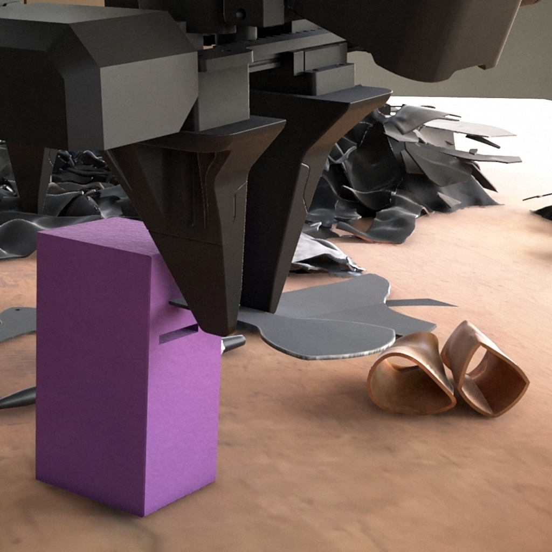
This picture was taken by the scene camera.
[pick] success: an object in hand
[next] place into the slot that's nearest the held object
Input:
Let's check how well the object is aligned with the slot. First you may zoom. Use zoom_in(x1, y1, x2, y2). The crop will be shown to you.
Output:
zoom_in(100, 160, 390, 450)
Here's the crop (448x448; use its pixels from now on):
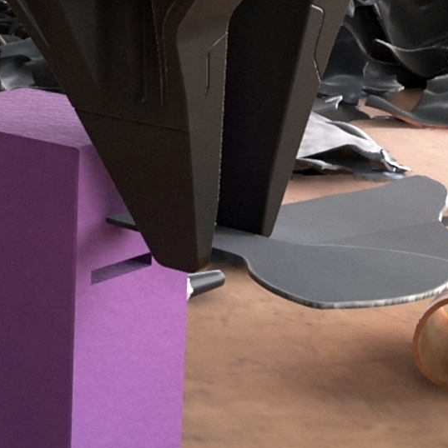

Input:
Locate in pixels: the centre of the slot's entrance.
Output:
(122, 268)

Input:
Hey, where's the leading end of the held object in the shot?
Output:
(126, 215)

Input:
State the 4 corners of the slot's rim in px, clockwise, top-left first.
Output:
(91, 270), (152, 251), (151, 265), (90, 285)

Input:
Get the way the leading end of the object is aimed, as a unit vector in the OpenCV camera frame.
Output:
[-0.81, -0.19, 0.56]

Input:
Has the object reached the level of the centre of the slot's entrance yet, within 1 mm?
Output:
Yes

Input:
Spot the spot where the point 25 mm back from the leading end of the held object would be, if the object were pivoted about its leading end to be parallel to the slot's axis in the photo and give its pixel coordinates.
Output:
(225, 238)

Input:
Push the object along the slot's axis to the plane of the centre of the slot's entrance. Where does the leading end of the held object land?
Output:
(124, 214)

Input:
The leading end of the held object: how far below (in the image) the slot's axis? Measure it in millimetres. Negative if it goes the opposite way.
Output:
-10.9

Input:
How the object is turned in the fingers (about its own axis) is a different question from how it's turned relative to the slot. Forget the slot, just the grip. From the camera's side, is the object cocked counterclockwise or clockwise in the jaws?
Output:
clockwise

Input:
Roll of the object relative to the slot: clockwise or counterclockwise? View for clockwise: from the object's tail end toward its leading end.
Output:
Clockwise

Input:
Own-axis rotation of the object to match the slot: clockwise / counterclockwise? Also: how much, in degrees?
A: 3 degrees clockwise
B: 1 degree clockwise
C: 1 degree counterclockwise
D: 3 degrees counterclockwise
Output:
D

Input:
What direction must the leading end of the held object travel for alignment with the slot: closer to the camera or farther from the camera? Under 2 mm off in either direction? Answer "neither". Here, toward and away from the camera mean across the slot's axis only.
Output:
Farther

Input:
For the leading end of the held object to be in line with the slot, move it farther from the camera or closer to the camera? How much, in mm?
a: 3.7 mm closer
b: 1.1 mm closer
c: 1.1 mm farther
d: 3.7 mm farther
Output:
d

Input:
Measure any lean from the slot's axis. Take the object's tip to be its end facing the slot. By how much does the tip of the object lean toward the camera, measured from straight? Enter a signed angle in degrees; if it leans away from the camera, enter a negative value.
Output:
-2°

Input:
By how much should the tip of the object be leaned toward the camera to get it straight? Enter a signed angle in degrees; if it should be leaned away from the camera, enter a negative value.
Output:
2°

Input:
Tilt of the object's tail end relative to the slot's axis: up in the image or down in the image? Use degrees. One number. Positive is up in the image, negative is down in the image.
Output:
-1

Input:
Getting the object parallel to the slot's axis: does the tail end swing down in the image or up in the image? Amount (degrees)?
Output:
1 degree up
